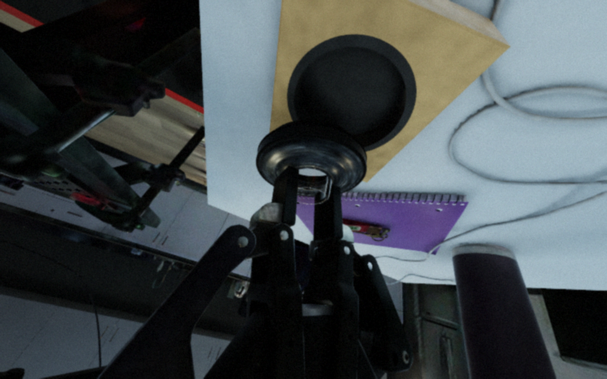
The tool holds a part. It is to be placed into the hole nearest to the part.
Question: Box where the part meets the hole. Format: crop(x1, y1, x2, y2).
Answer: crop(230, 0, 460, 230)
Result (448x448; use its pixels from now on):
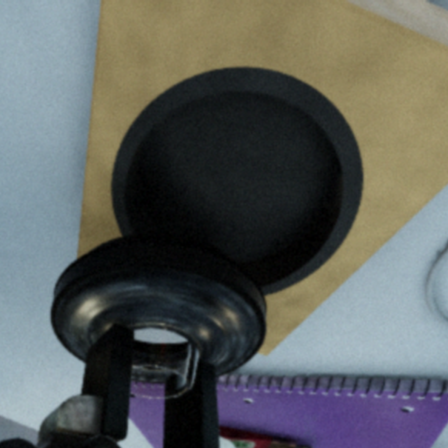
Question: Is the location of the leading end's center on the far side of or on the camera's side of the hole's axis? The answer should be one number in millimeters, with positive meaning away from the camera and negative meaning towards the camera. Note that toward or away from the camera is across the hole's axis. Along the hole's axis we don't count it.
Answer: 22
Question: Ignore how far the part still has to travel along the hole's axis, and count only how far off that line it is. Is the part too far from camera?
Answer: Yes
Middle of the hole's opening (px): (224, 214)
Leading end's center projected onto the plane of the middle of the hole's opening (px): (176, 250)
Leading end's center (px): (158, 304)
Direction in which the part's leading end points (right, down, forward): [0.09, -0.88, 0.46]
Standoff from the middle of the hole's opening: 33 mm
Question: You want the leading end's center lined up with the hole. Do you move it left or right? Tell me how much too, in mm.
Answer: Right, 15 mm
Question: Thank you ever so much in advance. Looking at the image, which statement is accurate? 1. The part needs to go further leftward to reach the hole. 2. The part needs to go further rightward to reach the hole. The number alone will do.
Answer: 2
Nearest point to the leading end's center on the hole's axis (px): (211, 273)
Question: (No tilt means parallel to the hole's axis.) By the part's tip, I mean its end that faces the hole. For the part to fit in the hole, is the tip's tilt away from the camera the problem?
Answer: No
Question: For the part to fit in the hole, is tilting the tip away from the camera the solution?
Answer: Yes
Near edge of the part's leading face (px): (173, 234)
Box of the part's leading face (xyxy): [68, 233, 253, 350]
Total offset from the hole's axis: 26 mm
